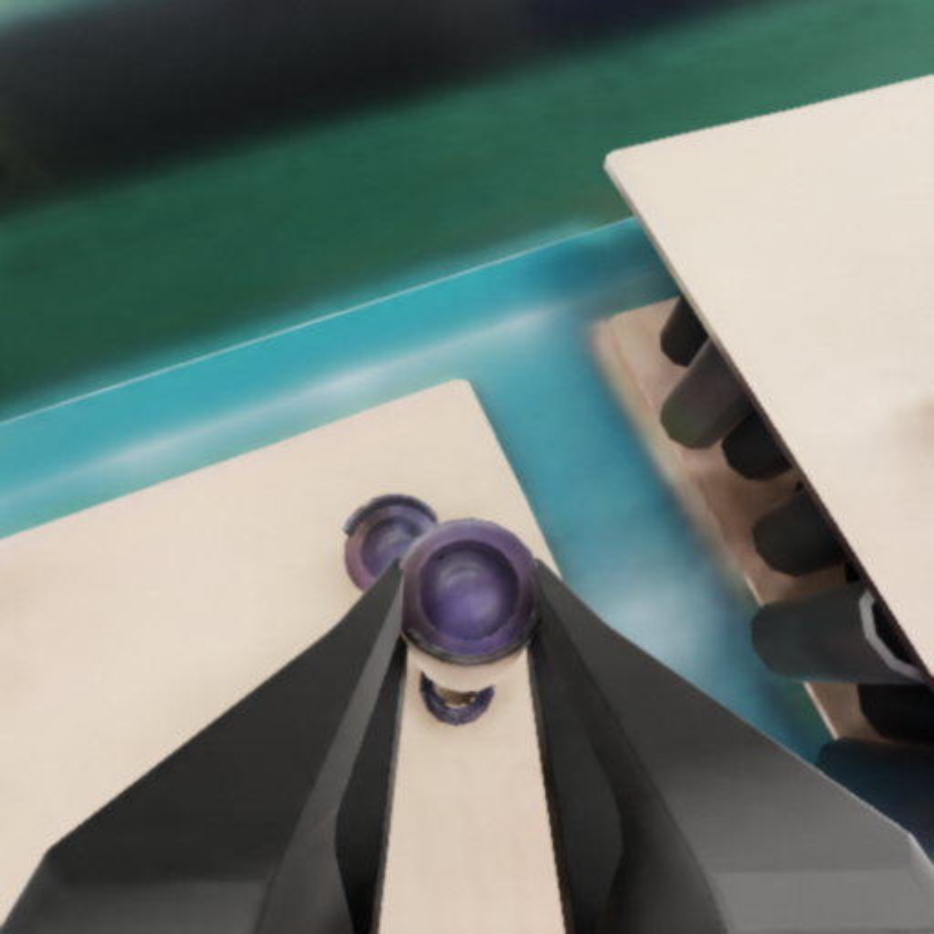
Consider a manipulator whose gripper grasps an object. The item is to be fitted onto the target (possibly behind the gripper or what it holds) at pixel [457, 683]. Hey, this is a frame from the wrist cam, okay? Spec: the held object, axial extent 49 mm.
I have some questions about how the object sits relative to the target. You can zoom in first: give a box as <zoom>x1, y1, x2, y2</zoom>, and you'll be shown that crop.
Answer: <zoom>360, 520, 640, 800</zoom>
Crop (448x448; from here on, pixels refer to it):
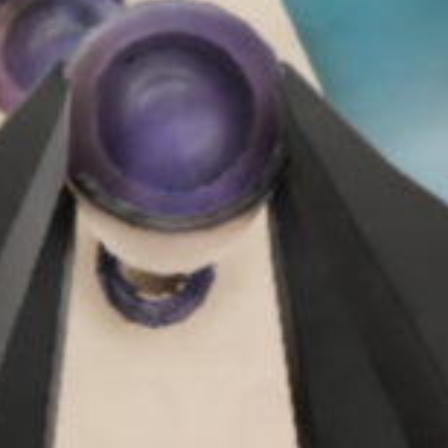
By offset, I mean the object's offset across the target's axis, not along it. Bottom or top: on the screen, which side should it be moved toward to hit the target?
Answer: bottom
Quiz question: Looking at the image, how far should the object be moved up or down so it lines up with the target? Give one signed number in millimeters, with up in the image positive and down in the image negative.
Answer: -13.4 mm
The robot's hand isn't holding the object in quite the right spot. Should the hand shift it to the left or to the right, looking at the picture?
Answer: It should shift it to the left.
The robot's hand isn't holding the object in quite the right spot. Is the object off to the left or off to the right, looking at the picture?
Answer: It's off to the right.
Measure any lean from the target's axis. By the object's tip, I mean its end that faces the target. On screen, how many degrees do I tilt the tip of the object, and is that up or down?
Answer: 6.3°, up
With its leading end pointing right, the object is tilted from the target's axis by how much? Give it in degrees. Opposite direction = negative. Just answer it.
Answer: -1.1
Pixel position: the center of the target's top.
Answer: (155, 260)
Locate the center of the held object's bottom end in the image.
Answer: (169, 177)
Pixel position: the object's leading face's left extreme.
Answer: (79, 177)
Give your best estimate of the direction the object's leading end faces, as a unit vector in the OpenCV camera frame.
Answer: [-0.01, 0.48, 0.88]
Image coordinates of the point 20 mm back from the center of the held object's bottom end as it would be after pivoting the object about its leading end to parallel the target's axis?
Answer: (168, 166)
